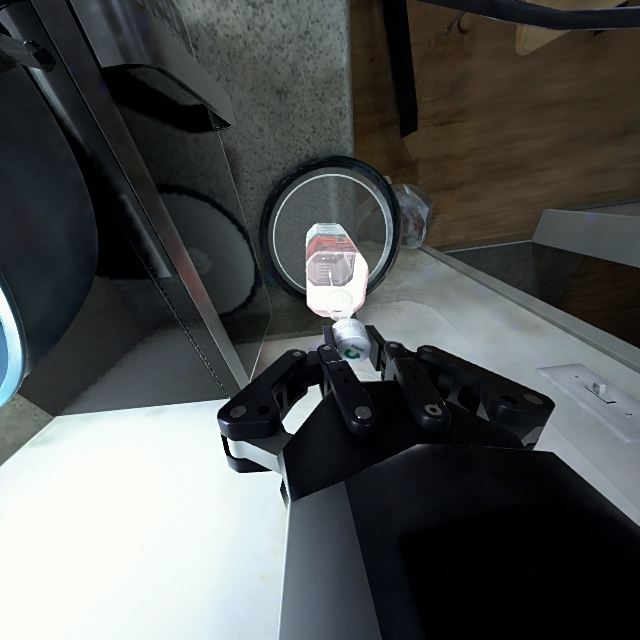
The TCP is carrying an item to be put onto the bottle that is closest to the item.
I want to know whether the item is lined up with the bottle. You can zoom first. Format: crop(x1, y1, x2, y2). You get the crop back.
crop(300, 280, 400, 380)
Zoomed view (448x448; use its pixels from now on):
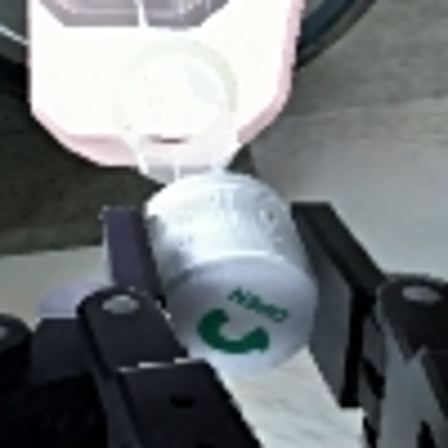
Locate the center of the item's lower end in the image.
(209, 238)
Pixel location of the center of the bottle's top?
(185, 144)
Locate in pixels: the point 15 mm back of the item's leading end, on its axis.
(223, 290)
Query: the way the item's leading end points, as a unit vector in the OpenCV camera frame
[-0.05, -0.56, 0.83]
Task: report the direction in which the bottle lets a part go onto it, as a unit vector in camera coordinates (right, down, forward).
[-0.03, -0.55, 0.83]
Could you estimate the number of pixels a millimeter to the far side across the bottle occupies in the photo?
3.7
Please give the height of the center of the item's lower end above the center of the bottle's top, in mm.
38.3
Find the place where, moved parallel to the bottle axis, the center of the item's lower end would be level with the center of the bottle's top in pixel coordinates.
(186, 136)
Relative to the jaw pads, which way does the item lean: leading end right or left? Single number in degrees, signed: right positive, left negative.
0
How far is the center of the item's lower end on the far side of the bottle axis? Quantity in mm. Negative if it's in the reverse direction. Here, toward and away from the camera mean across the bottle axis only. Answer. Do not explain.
-2.1
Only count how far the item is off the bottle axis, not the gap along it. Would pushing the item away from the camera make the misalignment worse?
No
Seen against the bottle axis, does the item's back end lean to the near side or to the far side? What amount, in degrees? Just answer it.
1° to the far side
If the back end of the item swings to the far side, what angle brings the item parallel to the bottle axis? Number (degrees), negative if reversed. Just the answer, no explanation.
-1
